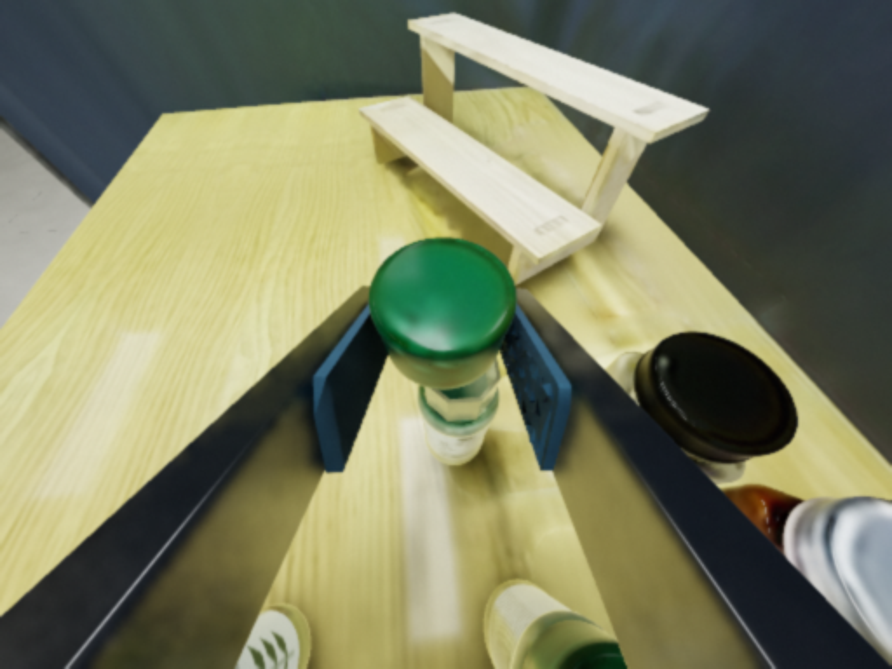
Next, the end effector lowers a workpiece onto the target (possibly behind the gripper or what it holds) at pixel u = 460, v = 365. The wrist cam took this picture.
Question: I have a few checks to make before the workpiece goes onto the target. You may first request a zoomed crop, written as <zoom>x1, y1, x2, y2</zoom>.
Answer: <zoom>340, 210, 530, 400</zoom>
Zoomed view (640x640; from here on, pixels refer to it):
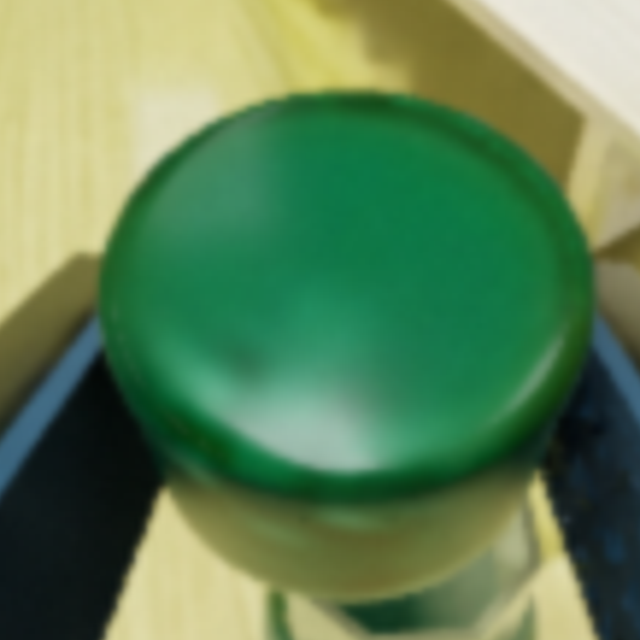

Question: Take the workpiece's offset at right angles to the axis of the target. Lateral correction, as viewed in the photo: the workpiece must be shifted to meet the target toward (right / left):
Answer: Right

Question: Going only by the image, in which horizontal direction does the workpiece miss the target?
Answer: Leftward

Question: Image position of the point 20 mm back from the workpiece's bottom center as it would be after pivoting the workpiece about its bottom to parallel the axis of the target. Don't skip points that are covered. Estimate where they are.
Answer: (349, 268)

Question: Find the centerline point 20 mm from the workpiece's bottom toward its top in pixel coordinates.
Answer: (347, 286)

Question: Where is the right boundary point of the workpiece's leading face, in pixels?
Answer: (541, 428)

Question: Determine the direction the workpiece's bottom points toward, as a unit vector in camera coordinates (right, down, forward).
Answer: [0.00, 0.47, 0.88]

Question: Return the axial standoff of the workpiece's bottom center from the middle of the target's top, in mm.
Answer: 19.9 mm

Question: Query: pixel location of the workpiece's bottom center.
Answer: (348, 417)

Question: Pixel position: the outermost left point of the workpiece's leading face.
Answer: (158, 407)

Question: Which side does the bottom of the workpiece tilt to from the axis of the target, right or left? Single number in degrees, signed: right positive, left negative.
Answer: 0
